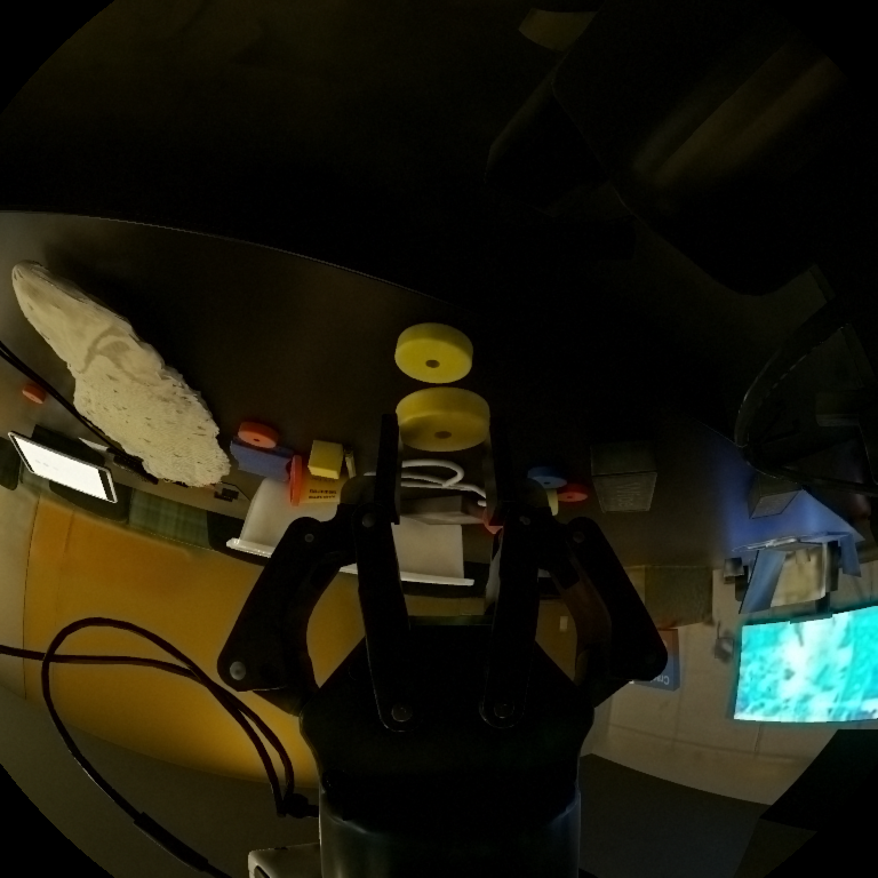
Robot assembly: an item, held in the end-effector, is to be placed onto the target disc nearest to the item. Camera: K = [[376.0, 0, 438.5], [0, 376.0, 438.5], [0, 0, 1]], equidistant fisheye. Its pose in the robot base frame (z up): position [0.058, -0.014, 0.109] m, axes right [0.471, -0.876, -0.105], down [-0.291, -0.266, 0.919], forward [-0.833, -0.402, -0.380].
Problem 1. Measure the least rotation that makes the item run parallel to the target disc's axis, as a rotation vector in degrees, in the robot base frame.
[-6, -4, 0]

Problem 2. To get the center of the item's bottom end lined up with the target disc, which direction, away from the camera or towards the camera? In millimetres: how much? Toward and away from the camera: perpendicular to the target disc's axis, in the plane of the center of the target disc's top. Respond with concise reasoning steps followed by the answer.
Leading end at (442, 409), target disc at (432, 364)
Gap along the axis ≈ 31.0 mm
Pushed straight on, it lands at (449, 345)
Its miss has a component of 20.3 px towards the camera
Scale that way ≈ 1.27 px/mm
Offset = 20.3 / 1.27 = 16.0 mm
Answer: Away, 16.0 mm

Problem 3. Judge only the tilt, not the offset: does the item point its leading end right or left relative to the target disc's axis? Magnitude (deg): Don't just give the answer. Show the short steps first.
Leading end at (442, 409)
10 mm back along its center line: (443, 433)
If it were straight, that would be at (439, 433)
The difference has a component of 3.1 px right
At about 2.64 px/mm, that's 3.1 / 2.64 = 1.2 mm
Its back end leans asin(1.2 / 10) = 7° that way, so its leading end points left
Answer: Left, 7°

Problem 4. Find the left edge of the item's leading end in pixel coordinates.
(396, 408)

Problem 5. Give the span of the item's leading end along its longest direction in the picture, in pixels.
93 px

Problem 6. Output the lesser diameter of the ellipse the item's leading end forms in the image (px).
44 px

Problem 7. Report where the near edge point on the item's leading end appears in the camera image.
(446, 385)
